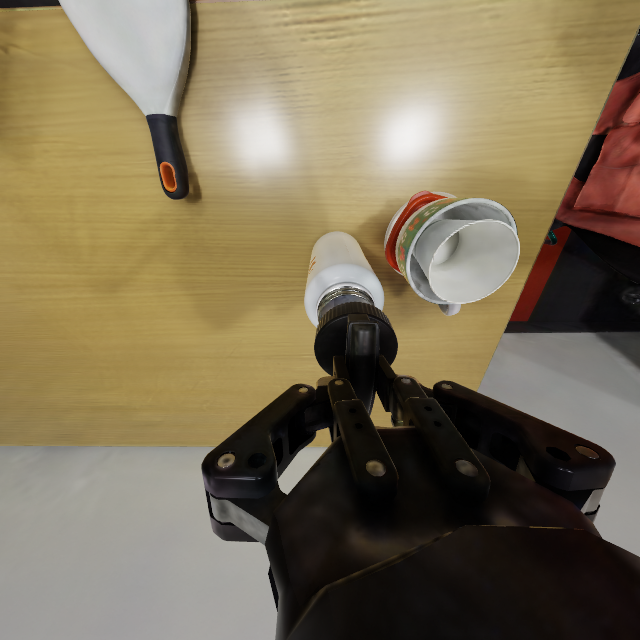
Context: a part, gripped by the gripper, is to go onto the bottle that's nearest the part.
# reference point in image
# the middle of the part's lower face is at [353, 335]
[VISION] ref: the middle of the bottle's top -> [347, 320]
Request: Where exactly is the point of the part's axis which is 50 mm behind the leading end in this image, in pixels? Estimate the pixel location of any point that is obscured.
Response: [358, 373]

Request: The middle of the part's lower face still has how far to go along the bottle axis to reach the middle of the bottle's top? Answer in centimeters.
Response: 2.86 cm

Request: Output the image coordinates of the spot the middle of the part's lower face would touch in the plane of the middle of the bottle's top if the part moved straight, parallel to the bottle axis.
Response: [350, 319]

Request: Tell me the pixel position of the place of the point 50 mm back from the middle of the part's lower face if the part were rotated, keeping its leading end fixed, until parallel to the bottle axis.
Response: [360, 375]

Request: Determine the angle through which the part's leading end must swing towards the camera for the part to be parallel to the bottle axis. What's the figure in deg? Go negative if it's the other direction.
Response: +3

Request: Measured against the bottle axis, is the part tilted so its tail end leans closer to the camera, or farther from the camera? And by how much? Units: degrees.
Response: Closer, 3°

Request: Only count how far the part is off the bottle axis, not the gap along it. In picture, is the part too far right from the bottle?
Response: Yes

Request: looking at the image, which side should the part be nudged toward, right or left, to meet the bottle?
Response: left
